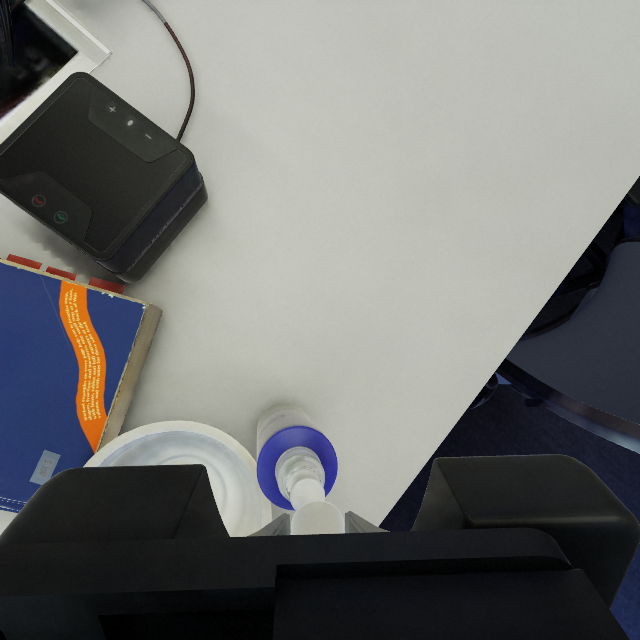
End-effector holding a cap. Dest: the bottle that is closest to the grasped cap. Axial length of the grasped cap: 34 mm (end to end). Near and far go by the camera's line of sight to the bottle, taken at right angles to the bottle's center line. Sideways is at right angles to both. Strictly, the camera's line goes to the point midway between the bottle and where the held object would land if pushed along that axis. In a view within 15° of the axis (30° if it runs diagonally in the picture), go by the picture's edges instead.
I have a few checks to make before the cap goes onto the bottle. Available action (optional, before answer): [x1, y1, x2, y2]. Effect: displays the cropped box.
[240, 450, 380, 590]
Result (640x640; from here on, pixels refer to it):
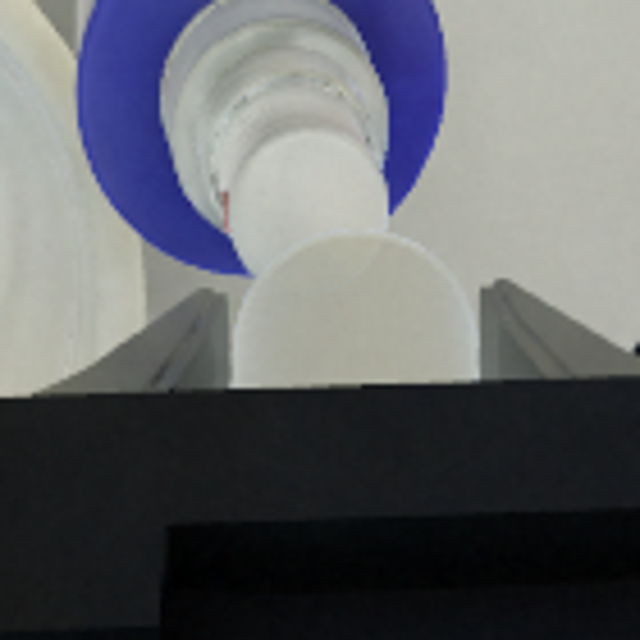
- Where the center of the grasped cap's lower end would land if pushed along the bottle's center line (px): (313, 234)
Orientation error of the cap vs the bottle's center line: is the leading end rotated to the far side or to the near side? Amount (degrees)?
Near side, 4 deg
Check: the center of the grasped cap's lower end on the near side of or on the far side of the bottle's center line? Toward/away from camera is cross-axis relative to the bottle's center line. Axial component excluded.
Far side
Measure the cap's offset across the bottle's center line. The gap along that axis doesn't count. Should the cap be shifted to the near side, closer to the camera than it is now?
Yes
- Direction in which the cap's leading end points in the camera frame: [-0.02, -0.02, 1.00]
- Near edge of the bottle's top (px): (281, 136)
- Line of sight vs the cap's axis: 29 deg
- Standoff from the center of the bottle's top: 28.9 mm
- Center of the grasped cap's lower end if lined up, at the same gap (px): (352, 325)
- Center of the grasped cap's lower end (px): (355, 349)
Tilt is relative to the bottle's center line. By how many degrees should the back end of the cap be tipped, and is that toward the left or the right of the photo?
10°, toward the right.
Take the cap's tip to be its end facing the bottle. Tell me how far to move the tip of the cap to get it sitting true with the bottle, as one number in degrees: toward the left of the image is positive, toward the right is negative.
10°
